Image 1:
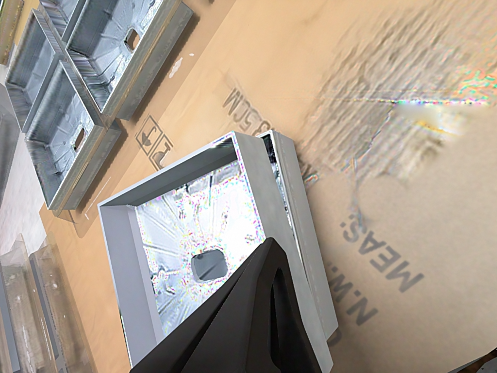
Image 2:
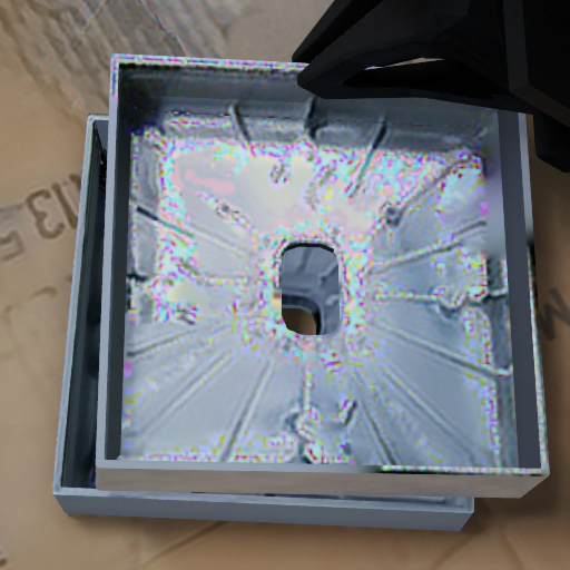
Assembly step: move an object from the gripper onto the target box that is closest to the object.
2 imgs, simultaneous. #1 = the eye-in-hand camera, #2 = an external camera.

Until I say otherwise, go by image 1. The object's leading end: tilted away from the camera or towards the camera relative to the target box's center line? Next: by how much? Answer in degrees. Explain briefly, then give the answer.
Leading end at (211, 265)
30 mm back along its center line: (179, 277)
If it were straight, that would be at (178, 273)
The difference has a component of 0.2 px towards the camera
At about 1.17 px/mm, that's 0.2 / 1.17 = 0.2 mm
Its tail end leans asin(0.2 / 30) = 0° that way
Answer: 0 degrees

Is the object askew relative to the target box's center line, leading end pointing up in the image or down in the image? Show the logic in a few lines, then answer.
Leading end at (211, 265)
30 mm back along its center line: (179, 277)
If it were straight, that would be at (178, 273)
The difference has a component of 4.2 px down in the image
At about 1.74 px/mm, that's 4.2 / 1.74 = 2.4 mm
Its tail end leans asin(2.4 / 30) = 5° that way, so its leading end points up in the image
Answer: Up

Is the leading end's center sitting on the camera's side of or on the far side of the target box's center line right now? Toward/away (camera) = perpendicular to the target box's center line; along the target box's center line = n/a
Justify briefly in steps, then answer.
Image 1: leading end at (211, 265), target box at (214, 246)
Image 2: leading end at (309, 292), target box at (272, 304)
Let g be the gap along the axis, d the offset away from image 1's camera, and s the offset downward in image 1
s ≈ 11.7 mm
In image 1 it looks 3.6 mm out along the axis: 0.65 g + 0.76 d - 0.03 s = 3.6
In image 2 it looks 4.4 mm out along the axis: 0.33 g - 0.95 d + 0.01 s = 4.4
Solving: g = 8.1 mm, d = -1.7 mm
Answer: Camera's side

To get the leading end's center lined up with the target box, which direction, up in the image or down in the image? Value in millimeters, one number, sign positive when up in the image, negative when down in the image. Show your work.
Leading end at (211, 265), target box at (214, 246)
Gap along the axis ≈ 8.1 mm
Pushed straight on, it lands at (218, 263)
Its miss has a component of 16.8 px down in the image
Scale that way ≈ 1.43 px/mm
Offset = 16.8 / 1.43 = 11.7 mm
Answer: +11.7

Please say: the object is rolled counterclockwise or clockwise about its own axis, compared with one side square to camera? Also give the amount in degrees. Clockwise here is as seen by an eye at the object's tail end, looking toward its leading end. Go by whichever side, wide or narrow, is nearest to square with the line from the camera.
5 degrees clockwise

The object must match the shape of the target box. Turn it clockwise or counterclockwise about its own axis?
Clockwise
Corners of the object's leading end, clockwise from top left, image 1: (134, 201), (263, 138), (333, 365), (170, 365)
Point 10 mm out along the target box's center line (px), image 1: (204, 248)
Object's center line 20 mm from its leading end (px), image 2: (317, 270)
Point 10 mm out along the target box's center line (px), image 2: (273, 294)
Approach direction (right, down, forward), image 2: [-0.02, 0.34, 0.94]
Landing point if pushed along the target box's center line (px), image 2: (308, 300)

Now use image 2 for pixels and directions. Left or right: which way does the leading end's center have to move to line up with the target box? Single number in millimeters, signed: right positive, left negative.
-11.7

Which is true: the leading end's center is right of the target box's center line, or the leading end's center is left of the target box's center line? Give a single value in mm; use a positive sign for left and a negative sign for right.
-11.7
